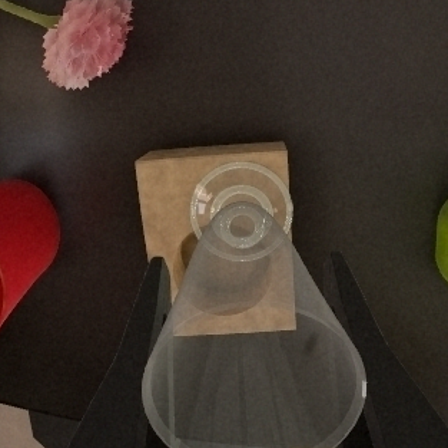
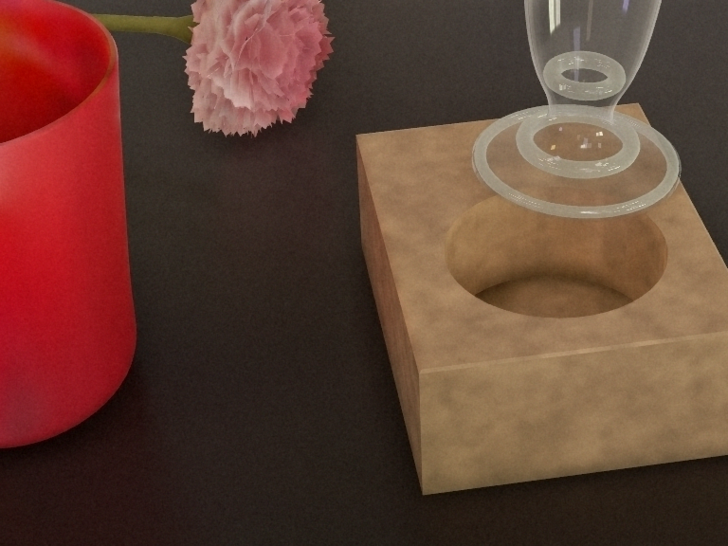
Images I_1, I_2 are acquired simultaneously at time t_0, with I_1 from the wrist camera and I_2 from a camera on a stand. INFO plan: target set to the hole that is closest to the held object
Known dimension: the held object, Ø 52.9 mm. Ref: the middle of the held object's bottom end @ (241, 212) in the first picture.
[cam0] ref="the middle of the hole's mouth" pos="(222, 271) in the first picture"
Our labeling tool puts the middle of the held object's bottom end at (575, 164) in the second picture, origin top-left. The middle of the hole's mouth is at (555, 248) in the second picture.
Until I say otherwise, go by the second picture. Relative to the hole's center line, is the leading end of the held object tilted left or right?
left

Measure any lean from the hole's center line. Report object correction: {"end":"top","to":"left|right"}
{"end":"top","to":"left"}

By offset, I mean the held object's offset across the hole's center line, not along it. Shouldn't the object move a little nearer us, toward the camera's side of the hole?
Yes

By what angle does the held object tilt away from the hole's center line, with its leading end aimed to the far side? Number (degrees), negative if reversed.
-1

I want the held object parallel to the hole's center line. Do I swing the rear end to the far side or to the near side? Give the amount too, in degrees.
1° to the near side
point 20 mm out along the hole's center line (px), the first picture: (219, 287)
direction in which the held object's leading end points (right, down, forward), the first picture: [-0.13, -0.28, 0.95]
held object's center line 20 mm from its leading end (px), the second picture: (582, 96)
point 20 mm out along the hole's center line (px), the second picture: (557, 179)
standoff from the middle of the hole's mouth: 1.8 mm
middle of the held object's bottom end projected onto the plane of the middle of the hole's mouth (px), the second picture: (575, 170)
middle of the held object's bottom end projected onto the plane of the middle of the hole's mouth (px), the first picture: (241, 211)
